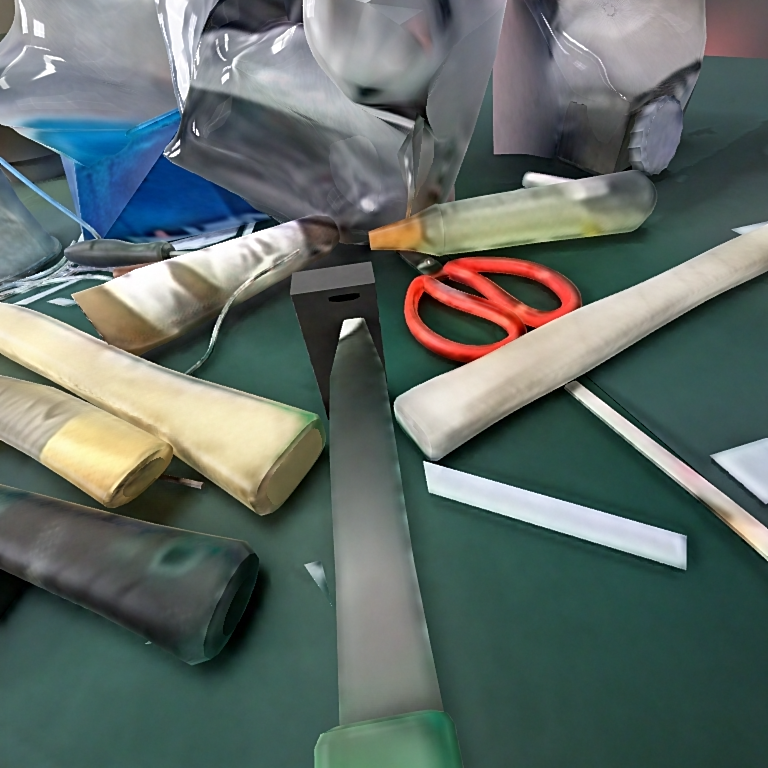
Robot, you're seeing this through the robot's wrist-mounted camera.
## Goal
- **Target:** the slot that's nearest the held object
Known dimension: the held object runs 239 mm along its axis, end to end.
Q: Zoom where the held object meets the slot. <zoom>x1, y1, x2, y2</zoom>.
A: <zoom>310, 270, 440, 400</zoom>
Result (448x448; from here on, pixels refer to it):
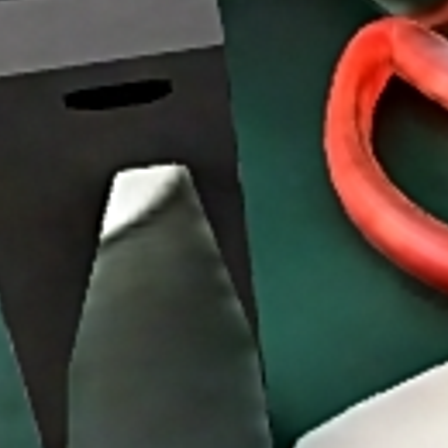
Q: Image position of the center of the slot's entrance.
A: (118, 96)
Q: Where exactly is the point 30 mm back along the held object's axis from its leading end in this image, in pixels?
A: (173, 341)
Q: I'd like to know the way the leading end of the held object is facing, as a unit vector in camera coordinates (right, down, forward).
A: [-0.13, -0.68, 0.72]
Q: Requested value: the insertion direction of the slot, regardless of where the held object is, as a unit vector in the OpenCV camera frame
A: [-0.12, -0.69, 0.71]
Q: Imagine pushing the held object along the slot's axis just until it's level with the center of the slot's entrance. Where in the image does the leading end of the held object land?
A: (150, 163)
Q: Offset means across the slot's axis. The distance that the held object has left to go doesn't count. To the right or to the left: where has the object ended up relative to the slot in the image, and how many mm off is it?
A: To the right, 2.9 mm
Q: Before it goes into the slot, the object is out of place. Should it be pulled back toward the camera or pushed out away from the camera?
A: Pulled back
